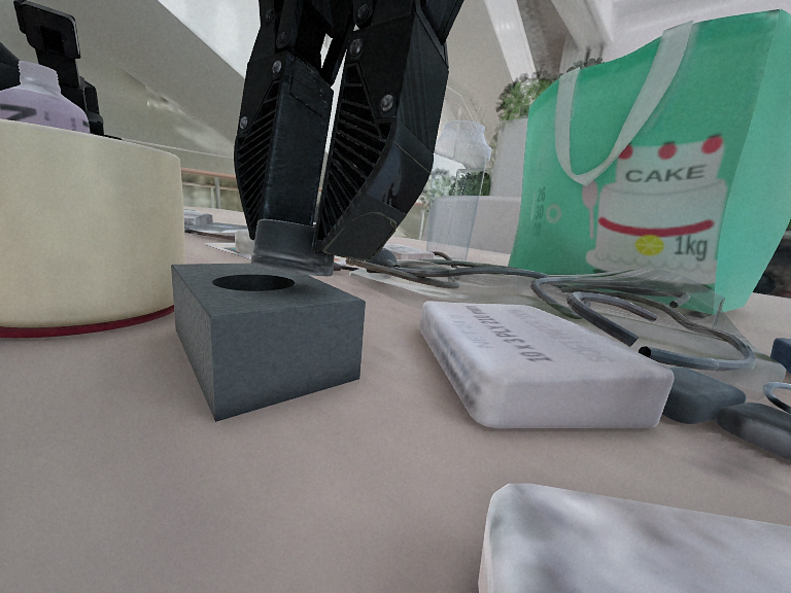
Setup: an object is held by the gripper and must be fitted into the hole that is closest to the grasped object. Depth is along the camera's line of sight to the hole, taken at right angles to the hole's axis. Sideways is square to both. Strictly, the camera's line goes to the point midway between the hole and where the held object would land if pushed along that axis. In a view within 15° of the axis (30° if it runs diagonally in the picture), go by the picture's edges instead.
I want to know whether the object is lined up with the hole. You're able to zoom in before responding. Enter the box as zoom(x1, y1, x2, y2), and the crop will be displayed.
zoom(150, 140, 420, 410)
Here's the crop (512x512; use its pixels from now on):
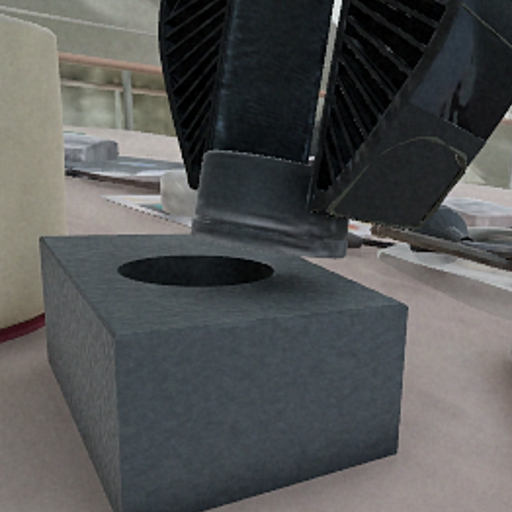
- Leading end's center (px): [271, 247]
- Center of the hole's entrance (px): [199, 269]
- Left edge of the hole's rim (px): [117, 267]
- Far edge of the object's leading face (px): [266, 242]
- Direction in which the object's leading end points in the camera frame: [-0.16, 0.98, 0.10]
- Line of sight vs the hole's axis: 77°
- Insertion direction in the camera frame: [-0.09, 0.97, 0.24]
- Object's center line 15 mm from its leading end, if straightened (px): [272, 173]
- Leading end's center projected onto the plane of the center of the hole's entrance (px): [270, 287]
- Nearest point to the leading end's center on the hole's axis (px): [199, 231]
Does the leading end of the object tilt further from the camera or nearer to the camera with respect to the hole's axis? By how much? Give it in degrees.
Nearer, 6°
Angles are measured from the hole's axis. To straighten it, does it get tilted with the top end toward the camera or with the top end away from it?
Top toward
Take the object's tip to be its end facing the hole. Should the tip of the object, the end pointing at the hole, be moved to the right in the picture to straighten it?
Yes
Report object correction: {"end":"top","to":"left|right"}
{"end":"top","to":"left"}
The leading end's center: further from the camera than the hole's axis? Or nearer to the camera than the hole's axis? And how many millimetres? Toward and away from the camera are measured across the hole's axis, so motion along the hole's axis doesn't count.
Nearer, 16.0 mm
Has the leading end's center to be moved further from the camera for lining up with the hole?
Yes
